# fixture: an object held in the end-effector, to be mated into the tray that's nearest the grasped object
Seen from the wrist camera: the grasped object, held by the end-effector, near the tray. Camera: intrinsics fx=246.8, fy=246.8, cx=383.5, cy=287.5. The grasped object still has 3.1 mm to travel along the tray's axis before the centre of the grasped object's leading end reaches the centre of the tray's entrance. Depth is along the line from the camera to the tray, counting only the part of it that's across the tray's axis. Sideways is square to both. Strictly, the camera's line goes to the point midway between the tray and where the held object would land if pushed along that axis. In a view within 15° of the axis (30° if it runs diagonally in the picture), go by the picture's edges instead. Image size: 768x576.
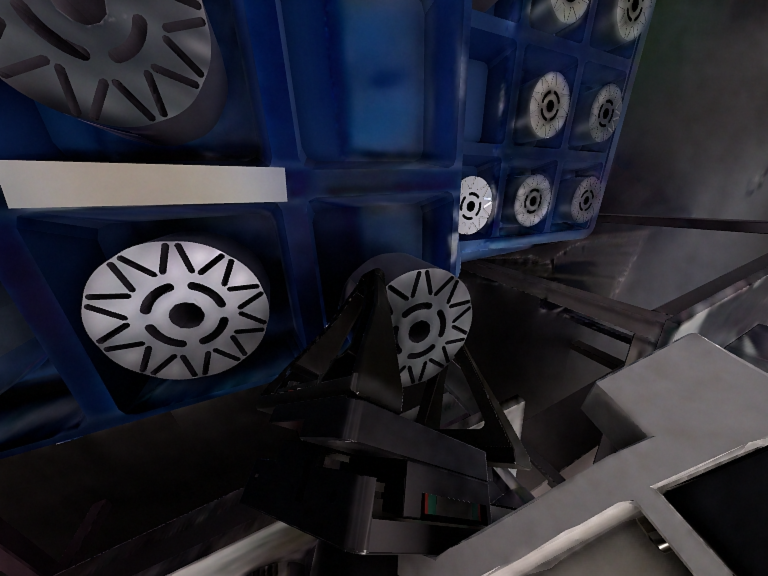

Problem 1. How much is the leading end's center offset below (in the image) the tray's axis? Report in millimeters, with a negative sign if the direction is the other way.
15.5

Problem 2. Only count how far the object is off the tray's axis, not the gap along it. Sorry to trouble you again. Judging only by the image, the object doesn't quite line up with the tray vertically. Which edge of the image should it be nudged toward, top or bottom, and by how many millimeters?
Top, 15.5 mm

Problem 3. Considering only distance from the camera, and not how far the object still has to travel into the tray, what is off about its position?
It is too far from the camera

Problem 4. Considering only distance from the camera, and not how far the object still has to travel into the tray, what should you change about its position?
Move it closer to the camera

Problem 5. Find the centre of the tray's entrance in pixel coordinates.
(391, 276)

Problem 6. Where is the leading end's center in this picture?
(390, 304)

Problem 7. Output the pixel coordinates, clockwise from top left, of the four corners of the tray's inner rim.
(304, 197), (454, 190), (447, 328), (328, 361)

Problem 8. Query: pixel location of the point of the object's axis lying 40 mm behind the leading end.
(419, 331)

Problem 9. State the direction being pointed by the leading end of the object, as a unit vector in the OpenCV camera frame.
[-0.39, -0.33, 0.86]

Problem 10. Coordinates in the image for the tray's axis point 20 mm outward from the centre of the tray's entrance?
(404, 285)

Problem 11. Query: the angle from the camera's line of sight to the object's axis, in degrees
34 deg

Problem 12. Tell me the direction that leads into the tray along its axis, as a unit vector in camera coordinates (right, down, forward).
[-0.39, -0.31, 0.87]

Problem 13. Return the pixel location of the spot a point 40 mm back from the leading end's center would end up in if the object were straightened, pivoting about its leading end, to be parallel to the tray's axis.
(419, 330)

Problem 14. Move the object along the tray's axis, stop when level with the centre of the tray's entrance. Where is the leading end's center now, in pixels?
(388, 302)

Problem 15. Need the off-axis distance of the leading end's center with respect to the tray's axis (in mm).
19.4 mm
